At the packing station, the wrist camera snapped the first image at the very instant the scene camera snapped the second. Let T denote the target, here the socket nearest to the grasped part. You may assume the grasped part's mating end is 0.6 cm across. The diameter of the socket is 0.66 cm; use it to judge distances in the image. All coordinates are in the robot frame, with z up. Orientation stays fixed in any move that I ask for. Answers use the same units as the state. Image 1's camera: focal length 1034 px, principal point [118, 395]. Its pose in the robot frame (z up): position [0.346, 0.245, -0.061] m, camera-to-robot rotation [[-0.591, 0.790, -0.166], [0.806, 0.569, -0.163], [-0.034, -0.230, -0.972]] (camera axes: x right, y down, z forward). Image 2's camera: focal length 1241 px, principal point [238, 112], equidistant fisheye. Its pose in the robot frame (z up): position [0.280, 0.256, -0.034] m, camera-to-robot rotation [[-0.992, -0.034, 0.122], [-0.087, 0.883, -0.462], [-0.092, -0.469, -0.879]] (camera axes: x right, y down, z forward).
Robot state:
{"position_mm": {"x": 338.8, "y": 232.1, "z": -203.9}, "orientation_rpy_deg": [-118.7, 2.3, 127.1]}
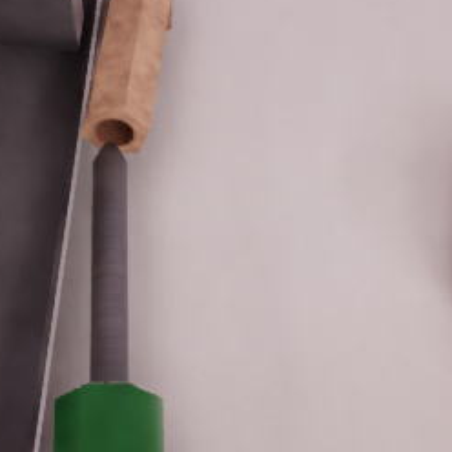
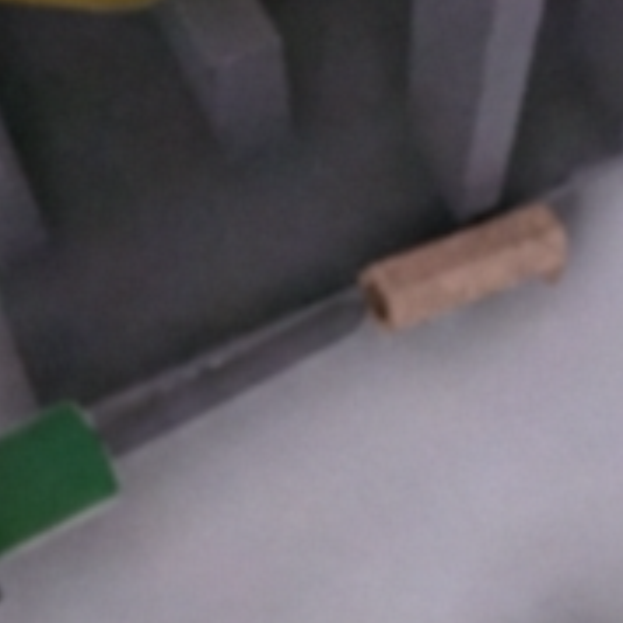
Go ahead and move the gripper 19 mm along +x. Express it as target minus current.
{"x": 19.0, "y": 0.0, "z": 0.0}
